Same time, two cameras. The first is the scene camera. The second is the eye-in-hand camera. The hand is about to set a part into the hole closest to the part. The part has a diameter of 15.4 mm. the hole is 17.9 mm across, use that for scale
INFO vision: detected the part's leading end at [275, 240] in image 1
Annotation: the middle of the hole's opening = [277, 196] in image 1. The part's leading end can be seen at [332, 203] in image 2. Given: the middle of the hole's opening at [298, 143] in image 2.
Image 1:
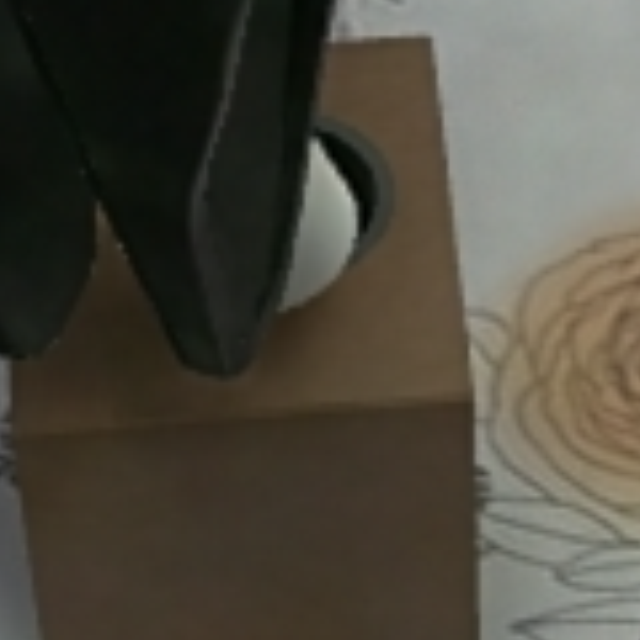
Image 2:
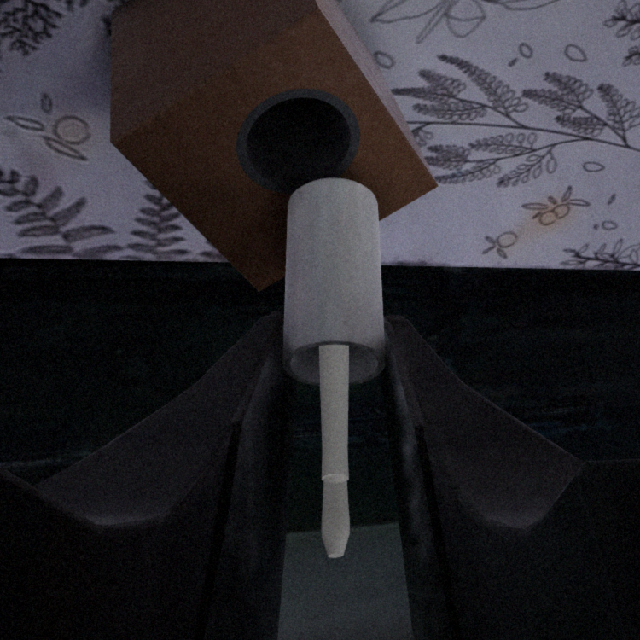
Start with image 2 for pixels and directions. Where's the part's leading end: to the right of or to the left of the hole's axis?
Right
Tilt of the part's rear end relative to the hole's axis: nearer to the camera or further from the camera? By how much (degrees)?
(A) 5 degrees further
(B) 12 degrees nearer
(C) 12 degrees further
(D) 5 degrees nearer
C
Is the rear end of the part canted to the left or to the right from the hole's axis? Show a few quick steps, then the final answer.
Leading end at [332, 203]
50 mm back along its center line: [335, 497]
If it were straight, that would be at [411, 442]
The difference has a component of 91.8 px to the left
At about 7.66 px/mm, that's 91.8 / 7.66 = 12.0 mm
Its rear end leans asin(12.0 / 50) = 14° that way, so its leading end points to the right
Final answer: Left
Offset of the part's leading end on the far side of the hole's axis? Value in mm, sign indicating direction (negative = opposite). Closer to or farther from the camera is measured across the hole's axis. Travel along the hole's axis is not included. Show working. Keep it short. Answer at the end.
Image 2: leading end at [332, 203], hole at [298, 143]
Image 1: leading end at [275, 240], hole at [277, 196]
Let g be the gap along the axis, d the offset away from image 2's camera, and s the offset to the right in image 2
s ≈ 2.4 mm
In image 2 it looks 11.5 mm out along the axis: 0.57 g + 0.82 d - 0.01 s = 11.5
In image 1 it looks -3.9 mm out along the axis: 0.65 g - 0.73 d - 0.21 s = -3.9
Solving: g = 5.9 mm, d = 9.9 mm
Final answer: 9.9
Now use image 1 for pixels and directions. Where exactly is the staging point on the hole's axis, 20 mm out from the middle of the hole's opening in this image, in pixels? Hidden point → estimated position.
[267, 49]
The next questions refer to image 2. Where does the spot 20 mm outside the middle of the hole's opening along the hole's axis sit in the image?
[320, 215]
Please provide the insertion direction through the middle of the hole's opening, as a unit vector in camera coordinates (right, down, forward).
[-0.21, -0.59, 0.78]
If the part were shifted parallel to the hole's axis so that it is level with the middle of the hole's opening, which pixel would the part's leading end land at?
[326, 182]
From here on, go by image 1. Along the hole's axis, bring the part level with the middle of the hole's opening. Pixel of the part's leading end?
[278, 283]
